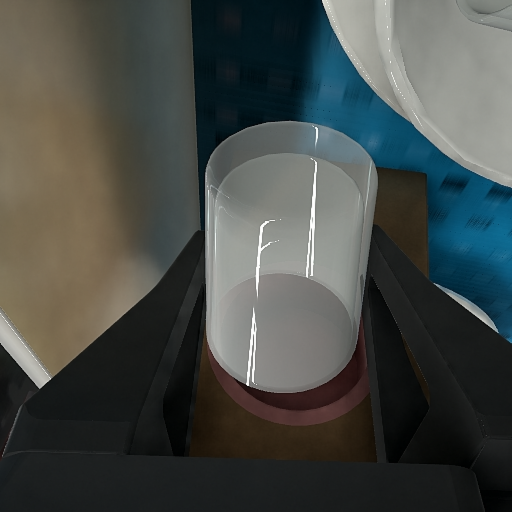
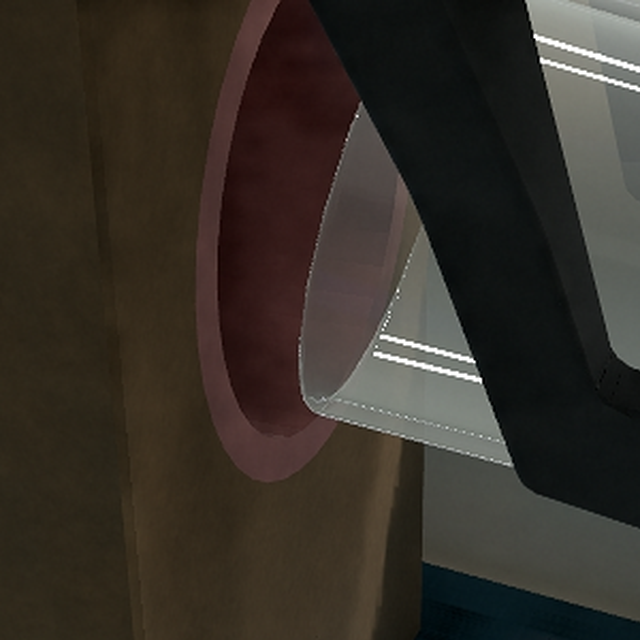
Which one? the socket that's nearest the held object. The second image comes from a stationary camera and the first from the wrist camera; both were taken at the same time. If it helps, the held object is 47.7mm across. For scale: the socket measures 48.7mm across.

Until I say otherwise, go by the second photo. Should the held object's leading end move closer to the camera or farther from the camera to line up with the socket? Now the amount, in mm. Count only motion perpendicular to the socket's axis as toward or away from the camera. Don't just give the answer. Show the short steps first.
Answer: The second photo: leading end at (388, 187), socket at (319, 200)
The first photo: leading end at (281, 326), socket at (295, 335)
Let g be the gap along the axis, d the offset away from the second photo's camera, and s the offset downward in the second photo
s ≈ -2.0 mm
In the second photo it looks 6.5 mm out along the axis: 0.94 g + 0.34 d = 6.5
In the first photo it looks -4.7 mm across the axis (right is positive): -0.91 d + 0.41 s = -4.7
Solving: g = 5.4 mm, d = 4.3 mm
=> closer, 4.3 mm
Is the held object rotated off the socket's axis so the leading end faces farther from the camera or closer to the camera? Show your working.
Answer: If it were straight, the held object would be seen about 72° from end-on
It's seen about 78° from end-on
Its tail end leans 78 - 72 = 6° farther from the camera, so its leading end points closer to the camera
=> closer
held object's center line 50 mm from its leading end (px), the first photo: (289, 206)
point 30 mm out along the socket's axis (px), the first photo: (301, 290)
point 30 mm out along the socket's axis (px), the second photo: (632, 236)
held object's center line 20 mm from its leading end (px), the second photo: (588, 243)
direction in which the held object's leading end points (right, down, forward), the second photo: [-0.86, -0.32, 0.39]
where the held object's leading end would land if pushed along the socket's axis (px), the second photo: (336, 182)
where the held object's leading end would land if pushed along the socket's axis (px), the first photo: (280, 333)
